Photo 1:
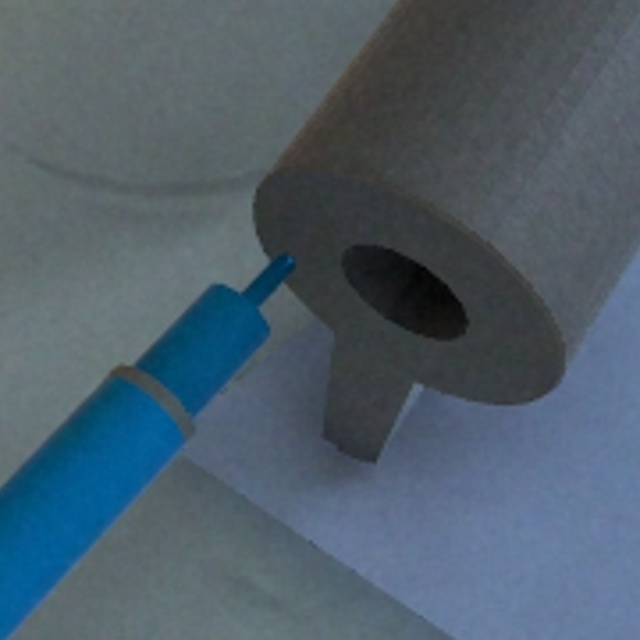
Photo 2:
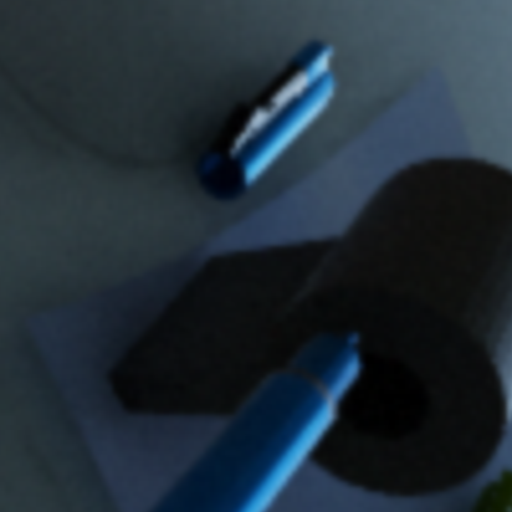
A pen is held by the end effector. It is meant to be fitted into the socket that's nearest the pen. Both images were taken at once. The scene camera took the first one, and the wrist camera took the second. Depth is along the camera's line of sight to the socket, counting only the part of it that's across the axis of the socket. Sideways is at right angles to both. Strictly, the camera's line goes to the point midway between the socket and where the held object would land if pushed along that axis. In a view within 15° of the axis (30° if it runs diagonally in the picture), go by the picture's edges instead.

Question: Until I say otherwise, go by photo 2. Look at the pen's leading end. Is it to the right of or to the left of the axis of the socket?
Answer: left
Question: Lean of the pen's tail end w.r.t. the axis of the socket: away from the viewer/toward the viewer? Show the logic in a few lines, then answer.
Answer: If it were straight, the pen would be seen about 37° from end-on
It's seen about 31° from end-on
Its tail end leans 37 - 31 = 6° toward the viewer, so its leading end points away from the viewer
=> toward
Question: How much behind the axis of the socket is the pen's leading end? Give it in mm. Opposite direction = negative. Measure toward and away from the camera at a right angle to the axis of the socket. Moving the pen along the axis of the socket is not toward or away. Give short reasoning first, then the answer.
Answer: Photo 2: leading end at [351, 336], socket at [379, 397]
Photo 1: leading end at [291, 256], socket at [404, 293]
Let g be the gap along the axis, d the offset away from photo 2's camera, and s the offset to the right in photo 2
s ≈ -8.7 mm
In photo 2 it looks -6.0 mm out along the axis: 0.63 g + 0.78 d + 0.03 s = -6.0
In photo 1 it looks 3.6 mm out along the axis: 0.9 g + 0.23 d - 0.37 s = 3.6
Solving: g = 2.9 mm, d = -9.7 mm
=> -9.7
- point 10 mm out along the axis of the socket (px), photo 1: [358, 361]
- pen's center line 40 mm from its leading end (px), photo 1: [45, 518]
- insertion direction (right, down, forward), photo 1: [0.44, -0.70, 0.55]
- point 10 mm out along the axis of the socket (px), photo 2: [358, 432]
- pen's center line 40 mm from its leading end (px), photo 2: [249, 462]
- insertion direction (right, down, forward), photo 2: [0.43, -0.57, 0.70]
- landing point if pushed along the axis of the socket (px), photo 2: [357, 327]
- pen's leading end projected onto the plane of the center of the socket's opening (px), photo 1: [304, 238]
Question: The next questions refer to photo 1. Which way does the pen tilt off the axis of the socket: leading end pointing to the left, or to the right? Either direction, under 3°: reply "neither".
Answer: right
